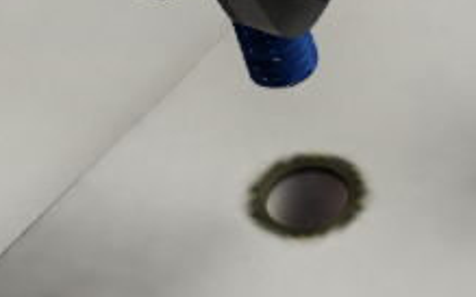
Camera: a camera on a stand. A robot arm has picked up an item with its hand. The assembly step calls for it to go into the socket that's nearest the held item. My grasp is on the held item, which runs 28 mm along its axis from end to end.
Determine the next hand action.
Swing the item's top 6° right, pivoting on its lower end. Shift the item 1.7 mm towards the camera. Then slide it straight in.
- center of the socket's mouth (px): [306, 196]
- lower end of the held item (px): [284, 66]
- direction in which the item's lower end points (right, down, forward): [0.23, 0.69, 0.68]
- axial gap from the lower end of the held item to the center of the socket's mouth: 17.7 mm
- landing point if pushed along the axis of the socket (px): [304, 185]
